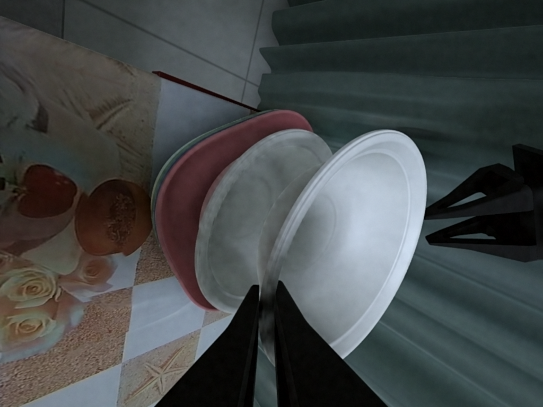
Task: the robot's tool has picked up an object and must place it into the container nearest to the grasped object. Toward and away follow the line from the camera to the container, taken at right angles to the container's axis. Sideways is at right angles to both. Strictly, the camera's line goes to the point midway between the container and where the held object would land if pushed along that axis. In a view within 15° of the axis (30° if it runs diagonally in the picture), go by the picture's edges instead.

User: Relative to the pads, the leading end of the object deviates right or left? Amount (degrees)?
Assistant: 37° left
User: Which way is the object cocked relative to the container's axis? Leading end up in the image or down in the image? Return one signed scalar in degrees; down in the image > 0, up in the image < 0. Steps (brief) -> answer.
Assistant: Leading end at (307, 231)
30 mm back along its center line: (345, 250)
If it were straight, that would be at (347, 252)
The difference has a component of 0.1 px up in the image
At about 1.7 px/mm, that's 0.1 / 1.7 = 0.1 mm
Its back end leans asin(0.1 / 30) = 0° that way
So: 0
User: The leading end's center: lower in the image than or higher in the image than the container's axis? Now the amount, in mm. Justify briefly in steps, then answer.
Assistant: Leading end at (307, 231), container at (285, 228)
Gap along the axis ≈ 17.4 mm
Pushed straight in, it lands at (288, 221)
Its miss has a component of 7.9 px up in the image
Scale that way ≈ 1.4 px/mm
Offset = 7.9 / 1.4 = 5.6 mm
So: 5.6 mm higher
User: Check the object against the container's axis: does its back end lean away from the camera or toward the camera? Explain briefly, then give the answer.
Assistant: If it were straight, the object would be seen about 62° from end-on
It's seen about 53° from end-on
Its back end leans 62 - 53 = 9° toward the camera, so its leading end points away from the camera
So: toward
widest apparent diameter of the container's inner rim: 185 px
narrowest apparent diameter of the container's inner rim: 106 px
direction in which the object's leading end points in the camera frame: [-0.62, -0.29, 0.73]
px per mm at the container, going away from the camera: 0.8
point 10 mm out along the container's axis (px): (295, 234)
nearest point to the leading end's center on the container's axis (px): (304, 239)
